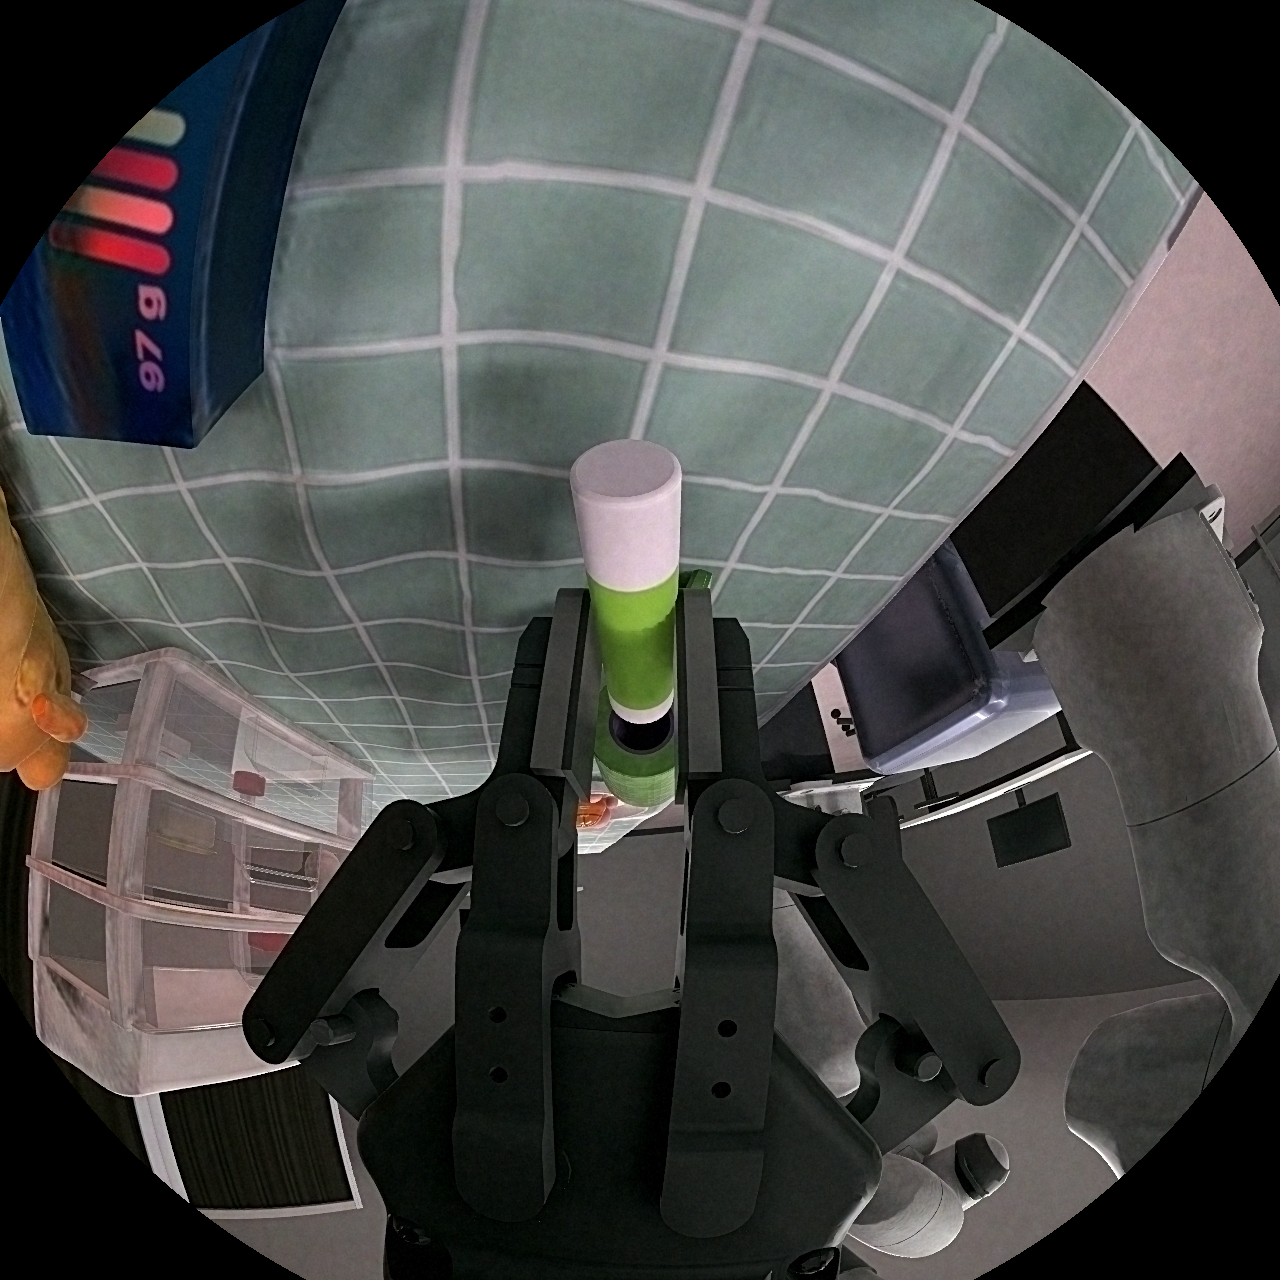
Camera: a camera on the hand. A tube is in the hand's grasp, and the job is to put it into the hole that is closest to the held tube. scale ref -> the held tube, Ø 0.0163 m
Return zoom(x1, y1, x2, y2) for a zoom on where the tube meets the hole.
zoom(490, 550, 800, 860)
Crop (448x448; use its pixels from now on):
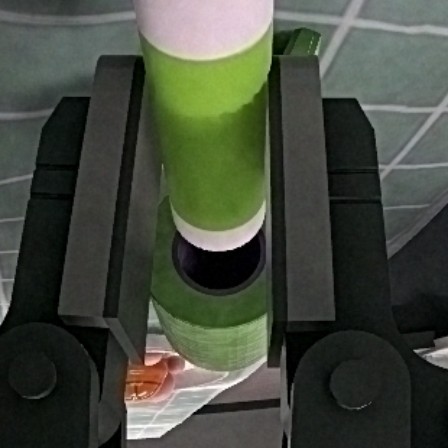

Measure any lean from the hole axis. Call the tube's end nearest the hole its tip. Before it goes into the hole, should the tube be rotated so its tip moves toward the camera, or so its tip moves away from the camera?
It should be rotated so its tip moves away from the camera.

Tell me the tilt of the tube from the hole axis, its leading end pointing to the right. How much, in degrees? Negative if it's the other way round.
1

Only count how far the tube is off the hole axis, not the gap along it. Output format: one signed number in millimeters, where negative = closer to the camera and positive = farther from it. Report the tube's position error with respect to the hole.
-2

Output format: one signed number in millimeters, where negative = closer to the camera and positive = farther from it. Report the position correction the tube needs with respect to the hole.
2

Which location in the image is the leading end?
(218, 211)

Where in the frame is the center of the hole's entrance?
(219, 250)

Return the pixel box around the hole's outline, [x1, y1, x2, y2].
[178, 212, 260, 289]

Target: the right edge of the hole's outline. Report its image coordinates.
(260, 247)

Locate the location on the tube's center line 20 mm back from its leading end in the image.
(214, 149)

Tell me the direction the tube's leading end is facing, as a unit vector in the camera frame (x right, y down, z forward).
[0.04, 0.57, 0.82]

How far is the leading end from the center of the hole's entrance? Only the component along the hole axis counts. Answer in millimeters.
26 mm

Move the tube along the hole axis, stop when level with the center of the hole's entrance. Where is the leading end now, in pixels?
(221, 258)

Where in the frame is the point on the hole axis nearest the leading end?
(216, 200)
